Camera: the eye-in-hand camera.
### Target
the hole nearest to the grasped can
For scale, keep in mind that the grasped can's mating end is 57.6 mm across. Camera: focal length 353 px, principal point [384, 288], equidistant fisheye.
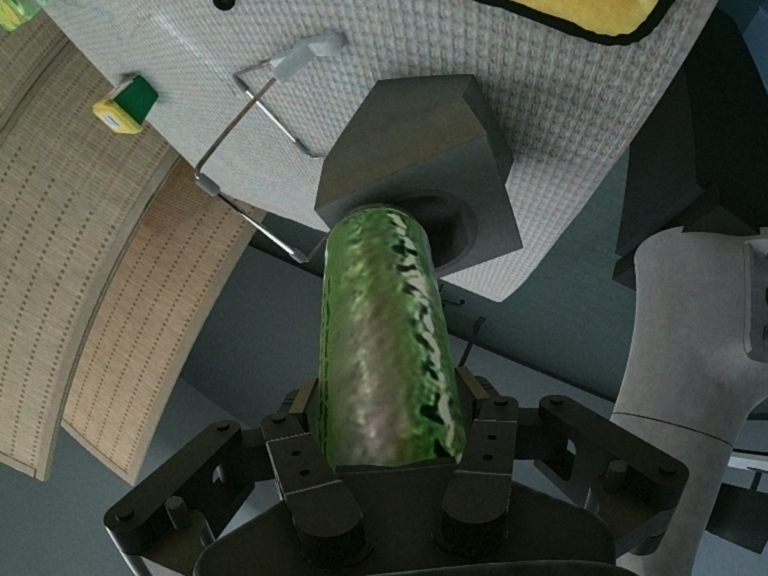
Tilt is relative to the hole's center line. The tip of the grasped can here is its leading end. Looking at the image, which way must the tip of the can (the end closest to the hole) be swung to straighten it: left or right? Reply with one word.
right

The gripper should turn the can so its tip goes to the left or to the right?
So the tip goes to the right.

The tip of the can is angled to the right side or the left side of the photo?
It is angled to the left side.

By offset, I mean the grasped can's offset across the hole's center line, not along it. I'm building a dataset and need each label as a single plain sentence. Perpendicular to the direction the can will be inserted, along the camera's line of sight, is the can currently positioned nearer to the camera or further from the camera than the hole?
It is positioned nearer to the camera.

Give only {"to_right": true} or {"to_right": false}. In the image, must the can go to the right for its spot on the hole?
{"to_right": true}
